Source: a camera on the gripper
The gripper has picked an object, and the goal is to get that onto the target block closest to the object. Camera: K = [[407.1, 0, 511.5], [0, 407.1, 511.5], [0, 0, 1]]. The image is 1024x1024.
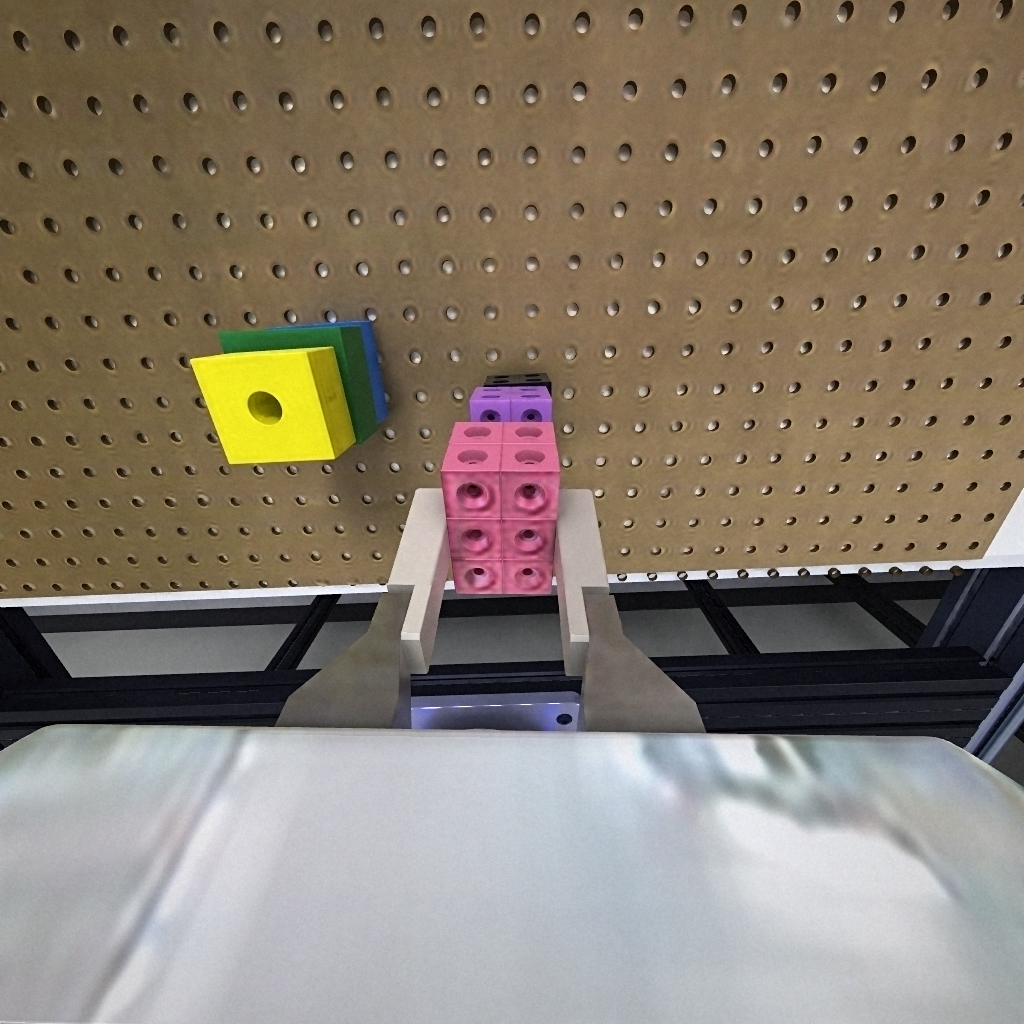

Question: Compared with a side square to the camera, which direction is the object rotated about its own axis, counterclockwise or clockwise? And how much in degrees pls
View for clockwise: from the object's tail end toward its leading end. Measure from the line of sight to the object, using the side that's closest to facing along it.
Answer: counterclockwise, 3.6°
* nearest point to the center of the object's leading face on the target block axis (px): [510, 478]
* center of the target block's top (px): [511, 457]
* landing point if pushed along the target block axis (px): [506, 461]
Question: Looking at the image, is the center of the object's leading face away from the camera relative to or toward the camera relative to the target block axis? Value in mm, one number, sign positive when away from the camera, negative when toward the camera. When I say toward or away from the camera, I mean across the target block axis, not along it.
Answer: 2.4
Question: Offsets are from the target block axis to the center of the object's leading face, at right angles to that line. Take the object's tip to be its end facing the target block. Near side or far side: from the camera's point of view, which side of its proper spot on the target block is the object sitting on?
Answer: Far side
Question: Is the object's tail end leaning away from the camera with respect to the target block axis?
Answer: yes
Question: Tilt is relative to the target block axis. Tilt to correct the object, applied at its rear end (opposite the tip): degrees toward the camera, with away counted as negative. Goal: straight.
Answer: 10.3°
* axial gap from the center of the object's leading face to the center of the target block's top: 30.5 mm
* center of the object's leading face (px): [505, 483]
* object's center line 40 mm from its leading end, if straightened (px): [503, 523]
